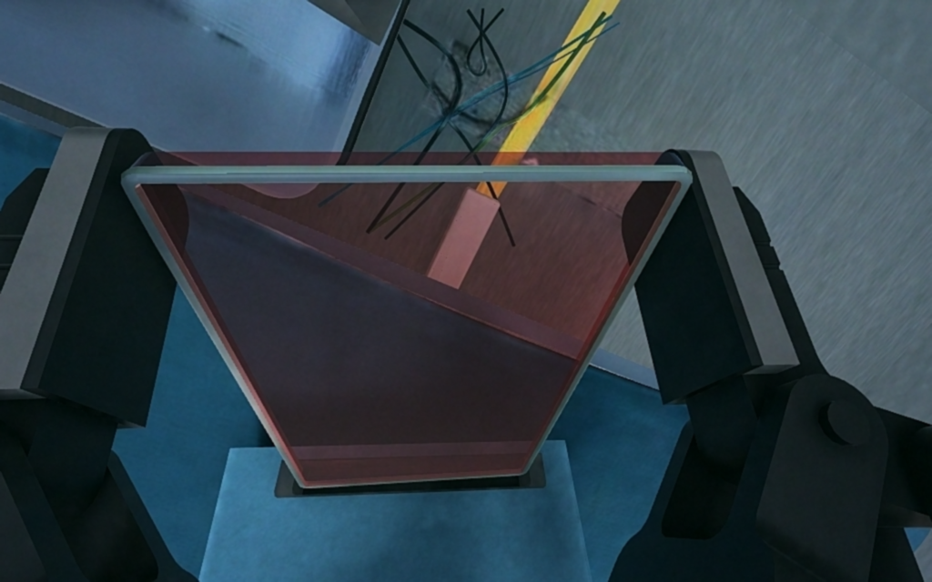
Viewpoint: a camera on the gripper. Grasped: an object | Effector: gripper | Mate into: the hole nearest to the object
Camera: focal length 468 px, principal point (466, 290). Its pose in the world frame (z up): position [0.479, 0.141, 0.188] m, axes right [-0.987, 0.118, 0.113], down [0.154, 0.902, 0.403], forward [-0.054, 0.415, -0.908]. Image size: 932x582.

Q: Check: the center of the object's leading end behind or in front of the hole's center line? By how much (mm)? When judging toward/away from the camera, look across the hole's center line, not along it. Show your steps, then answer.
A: Leading end at (417, 474), hole at (415, 474)
Gap along the axis ≈ 2.5 mm
Pushed straight in, it lands at (417, 476)
Its miss has a component of 2.1 px toward the viewer
Scale that way ≈ 3.01 px/mm
Offset = 2.1 / 3.01 = 0.7 mm
Final answer: In front, 0.7 mm
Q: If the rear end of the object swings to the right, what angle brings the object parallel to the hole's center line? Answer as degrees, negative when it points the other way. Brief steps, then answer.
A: Leading end at (417, 474)
50 mm back along its center line: (418, 404)
If it were straight, that would be at (423, 416)
The difference has a component of 6.0 px to the left
At about 3.89 px/mm, that's 6.0 / 3.89 = 1.5 mm
Its rear end leans asin(1.5 / 50) = 2° that way, so its leading end points to the right
Final answer: 2
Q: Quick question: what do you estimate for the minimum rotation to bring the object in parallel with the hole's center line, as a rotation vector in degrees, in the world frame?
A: [-4, 0, -1]
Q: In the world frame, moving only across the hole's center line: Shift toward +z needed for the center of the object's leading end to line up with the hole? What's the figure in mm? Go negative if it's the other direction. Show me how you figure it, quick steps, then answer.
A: Move to the right ≈ -0.7 mm, along [-0.97, 0.24, 0.09]
Move away from the viewer ≈ 0.7 mm, along [-0.19, -0.45, -0.87]
z: -0.7 × 0.09 + 0.7 × -0.87 = -0.7 mm
Final answer: -0.7
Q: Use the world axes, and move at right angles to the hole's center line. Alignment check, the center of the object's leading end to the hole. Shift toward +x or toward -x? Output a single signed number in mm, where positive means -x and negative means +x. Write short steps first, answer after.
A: Move to the right ≈ -0.7 mm, along [-0.97, 0.24, 0.09]
Move away from the viewer ≈ 0.7 mm, along [-0.19, -0.45, -0.87]
x: -0.7 × -0.97 + 0.7 × -0.19 = 0.5 mm
Final answer: -0.5
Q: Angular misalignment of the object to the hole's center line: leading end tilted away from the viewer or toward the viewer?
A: Toward
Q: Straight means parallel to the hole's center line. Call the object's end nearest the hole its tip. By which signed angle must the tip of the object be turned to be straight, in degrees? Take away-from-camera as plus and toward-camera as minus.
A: +4°
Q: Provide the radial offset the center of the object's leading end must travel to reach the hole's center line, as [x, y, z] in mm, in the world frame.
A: [0.6, -0.5, -0.7]
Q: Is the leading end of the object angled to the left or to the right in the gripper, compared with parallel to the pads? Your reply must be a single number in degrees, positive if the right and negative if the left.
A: 1
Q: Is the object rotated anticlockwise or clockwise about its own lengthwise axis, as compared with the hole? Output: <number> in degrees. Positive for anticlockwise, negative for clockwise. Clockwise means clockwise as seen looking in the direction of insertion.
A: 1
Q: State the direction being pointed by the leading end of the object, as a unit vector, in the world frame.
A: [0.14, 0.89, -0.43]
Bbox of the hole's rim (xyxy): [291, 455, 531, 495]
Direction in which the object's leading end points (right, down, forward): [-0.09, 0.66, 0.75]
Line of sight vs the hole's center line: 16°
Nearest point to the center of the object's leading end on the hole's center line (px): (415, 471)
